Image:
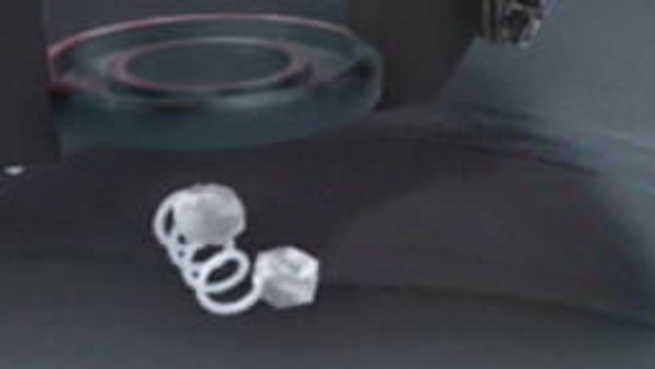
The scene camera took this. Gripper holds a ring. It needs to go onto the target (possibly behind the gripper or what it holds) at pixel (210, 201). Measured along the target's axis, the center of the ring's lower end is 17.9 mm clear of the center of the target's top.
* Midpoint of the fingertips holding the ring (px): (220, 151)
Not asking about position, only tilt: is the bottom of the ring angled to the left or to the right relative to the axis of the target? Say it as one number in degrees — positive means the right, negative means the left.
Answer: 5
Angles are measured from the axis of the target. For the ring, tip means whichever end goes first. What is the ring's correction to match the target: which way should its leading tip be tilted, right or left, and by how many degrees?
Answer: Left, 5 degrees
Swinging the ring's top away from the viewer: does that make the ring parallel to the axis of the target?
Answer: No
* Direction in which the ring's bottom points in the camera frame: [-0.01, 0.89, 0.47]
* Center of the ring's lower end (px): (211, 97)
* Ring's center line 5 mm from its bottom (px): (208, 62)
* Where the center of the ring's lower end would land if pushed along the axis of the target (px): (213, 199)
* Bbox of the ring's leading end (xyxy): [39, 53, 380, 150]
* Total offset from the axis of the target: 0.8 mm
